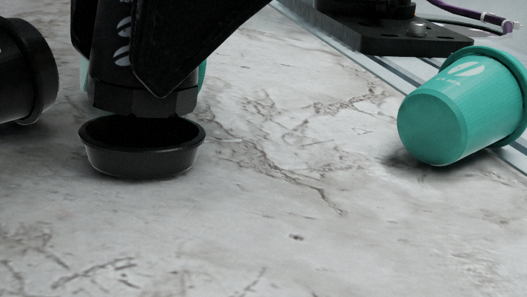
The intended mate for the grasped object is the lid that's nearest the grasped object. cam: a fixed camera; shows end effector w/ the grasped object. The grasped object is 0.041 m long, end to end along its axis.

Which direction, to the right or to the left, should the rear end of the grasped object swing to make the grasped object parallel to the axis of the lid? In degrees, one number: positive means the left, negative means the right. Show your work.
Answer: Lower end at (141, 104)
10 mm back along its center line: (144, 69)
If it were straight, that would be at (141, 70)
The difference has a component of 2.5 px to the right
At about 3.61 px/mm, that's 2.5 / 3.61 = 0.7 mm
Its rear end leans asin(0.7 / 10) = 4° that way, so its lower end points to the left
Answer: 4
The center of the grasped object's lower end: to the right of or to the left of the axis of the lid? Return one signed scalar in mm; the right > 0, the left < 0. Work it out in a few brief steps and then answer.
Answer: Lower end at (141, 104), lid at (143, 129)
Gap along the axis ≈ 7.6 mm
Pushed straight in, it lands at (140, 129)
Its miss has a component of 2.2 px to the left
Scale that way ≈ 3.51 px/mm
Offset = 2.2 / 3.51 = 0.6 mm
Answer: -0.6
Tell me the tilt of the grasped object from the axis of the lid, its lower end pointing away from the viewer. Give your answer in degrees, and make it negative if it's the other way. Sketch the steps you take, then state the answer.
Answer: If it were straight, the grasped object would be seen about 74° from end-on
It's seen about 76° from end-on
Its rear end leans 76 - 74 = 2° away from the viewer, so its lower end points toward the viewer
Answer: -2
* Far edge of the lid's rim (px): (143, 113)
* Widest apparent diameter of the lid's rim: 113 px
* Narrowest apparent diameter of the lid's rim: 35 px
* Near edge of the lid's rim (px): (143, 148)
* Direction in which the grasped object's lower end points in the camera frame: [-0.14, 0.95, 0.28]
